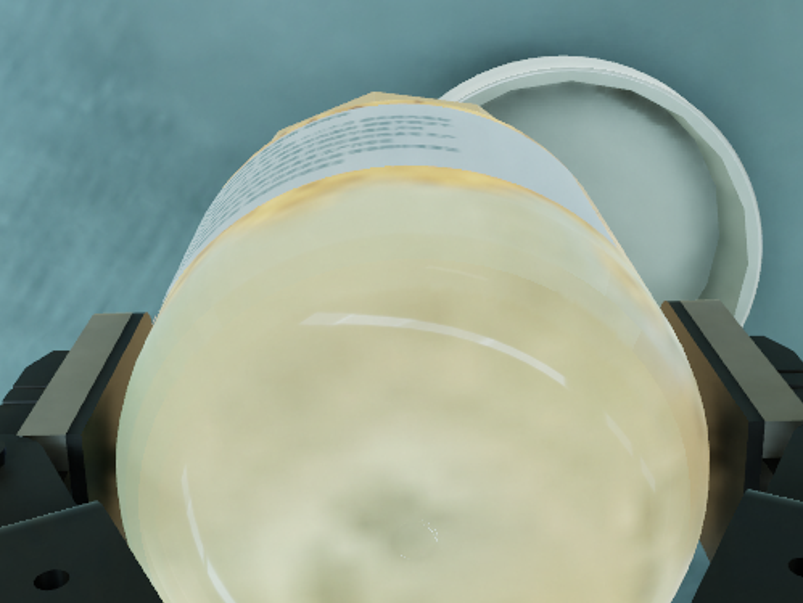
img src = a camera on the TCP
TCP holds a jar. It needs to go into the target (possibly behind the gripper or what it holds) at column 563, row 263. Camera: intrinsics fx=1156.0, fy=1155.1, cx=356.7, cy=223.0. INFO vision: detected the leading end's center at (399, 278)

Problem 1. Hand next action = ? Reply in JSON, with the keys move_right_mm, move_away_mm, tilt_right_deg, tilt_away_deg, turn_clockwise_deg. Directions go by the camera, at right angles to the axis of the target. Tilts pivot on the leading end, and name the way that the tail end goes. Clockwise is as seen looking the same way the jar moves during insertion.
{"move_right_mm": 27.7, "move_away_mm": 8.2, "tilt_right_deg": -1, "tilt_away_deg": -1, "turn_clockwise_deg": 0}
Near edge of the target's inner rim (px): (528, 86)
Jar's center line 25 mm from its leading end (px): (402, 338)
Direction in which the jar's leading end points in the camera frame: [0.01, -0.30, 0.95]
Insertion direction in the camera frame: [0.03, -0.29, 0.96]
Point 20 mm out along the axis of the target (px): (580, 304)
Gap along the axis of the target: 13 mm
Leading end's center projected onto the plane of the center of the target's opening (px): (399, 253)
